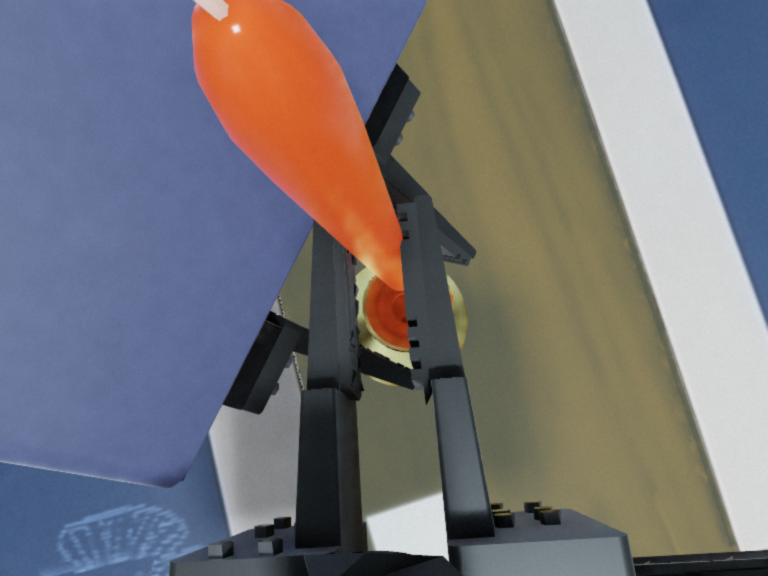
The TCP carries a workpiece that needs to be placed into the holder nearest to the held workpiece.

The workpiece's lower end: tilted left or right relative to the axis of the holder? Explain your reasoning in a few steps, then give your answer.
Lower end at [400, 275]
50 mm back along its center line: [389, 259]
If it were straight, that would be at [404, 245]
The difference has a component of 15.6 px left
At about 3.62 px/mm, that's 15.6 / 3.62 = 4.3 mm
Its rear end leans asin(4.3 / 50) = 5° that way, so its lower end points right
Answer: Right
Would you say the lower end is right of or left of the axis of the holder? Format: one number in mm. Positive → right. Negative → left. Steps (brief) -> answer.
Lower end at [400, 275], holder at [407, 305]
Gap along the axis ≈ 4.5 mm
Pushed straight in, it lands at [399, 277]
Its miss has a component of 7.9 px left
Scale that way ≈ 2.62 px/mm
Offset = 7.9 / 2.62 = 3.0 mm
Answer: -3.0
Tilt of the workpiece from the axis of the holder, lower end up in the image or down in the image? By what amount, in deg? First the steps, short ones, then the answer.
Lower end at [400, 275]
50 mm back along its center line: [389, 259]
If it were straight, that would be at [404, 245]
The difference has a component of 14.2 px down in the image
At about 3.54 px/mm, that's 14.2 / 3.54 = 4.0 mm
Its rear end leans asin(4.0 / 50) = 5° that way, so its lower end points up in the image
Answer: Up, 5°
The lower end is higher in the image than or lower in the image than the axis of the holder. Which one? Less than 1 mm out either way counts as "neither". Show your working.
Lower end at [400, 275], holder at [407, 305]
Gap along the axis ≈ 4.5 mm
Pushed straight in, it lands at [399, 277]
Its miss has a component of 27.9 px up in the image
Scale that way ≈ 2.6 px/mm
Offset = 27.9 / 2.6 = 10.7 mm
Answer: Higher
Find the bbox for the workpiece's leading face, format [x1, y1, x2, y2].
[384, 260, 415, 291]
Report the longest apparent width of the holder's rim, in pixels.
81 px
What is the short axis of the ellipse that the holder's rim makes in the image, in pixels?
80 px
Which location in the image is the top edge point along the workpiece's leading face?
[399, 260]
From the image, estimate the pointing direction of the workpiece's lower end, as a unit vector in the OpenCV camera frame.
[0.09, 0.06, 0.99]
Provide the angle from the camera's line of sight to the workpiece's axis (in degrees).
6°
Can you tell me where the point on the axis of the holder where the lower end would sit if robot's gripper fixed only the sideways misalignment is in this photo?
[408, 304]
